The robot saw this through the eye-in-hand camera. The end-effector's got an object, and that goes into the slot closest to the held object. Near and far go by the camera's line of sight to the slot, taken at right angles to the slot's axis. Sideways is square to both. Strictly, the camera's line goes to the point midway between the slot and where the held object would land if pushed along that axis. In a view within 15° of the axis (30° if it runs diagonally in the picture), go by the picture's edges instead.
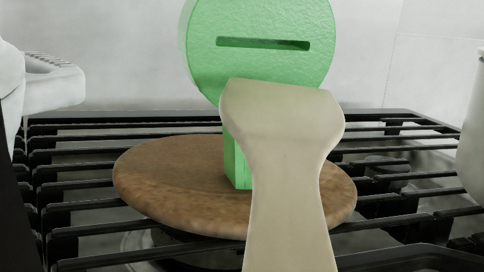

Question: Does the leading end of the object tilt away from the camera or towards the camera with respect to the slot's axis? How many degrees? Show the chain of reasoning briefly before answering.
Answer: Leading end at [279, 84]
50 mm back along its center line: [281, 110]
If it were straight, that would be at [316, 106]
The difference has a component of 26.5 px towards the camera
At about 1.81 px/mm, that's 26.5 / 1.81 = 14.6 mm
Its back end leans asin(14.6 / 50) = 17° that way, so its leading end points away from the camera
=> away, 17°
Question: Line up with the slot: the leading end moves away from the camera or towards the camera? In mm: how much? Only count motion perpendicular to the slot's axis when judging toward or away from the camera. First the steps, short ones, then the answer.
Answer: Leading end at [279, 84], slot at [264, 43]
Gap along the axis ≈ 32.5 mm
Pushed straight in, it lands at [261, 74]
Its miss has a component of 11.3 px away from the camera
Scale that way ≈ 1.46 px/mm
Offset = 11.3 / 1.46 = 7.7 mm
=> towards, 7.7 mm
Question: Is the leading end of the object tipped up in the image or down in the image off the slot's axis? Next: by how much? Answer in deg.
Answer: up, 11°
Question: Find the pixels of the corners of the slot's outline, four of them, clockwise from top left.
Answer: [216, 35], [310, 41], [309, 51], [215, 46]
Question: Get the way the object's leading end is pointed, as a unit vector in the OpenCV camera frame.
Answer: [0.06, -0.35, 0.94]
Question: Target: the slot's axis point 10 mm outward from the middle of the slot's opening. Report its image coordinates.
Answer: [269, 45]
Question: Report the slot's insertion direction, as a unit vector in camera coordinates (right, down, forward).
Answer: [-0.29, -0.31, 0.91]
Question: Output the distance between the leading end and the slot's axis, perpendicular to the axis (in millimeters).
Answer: 19.5 mm
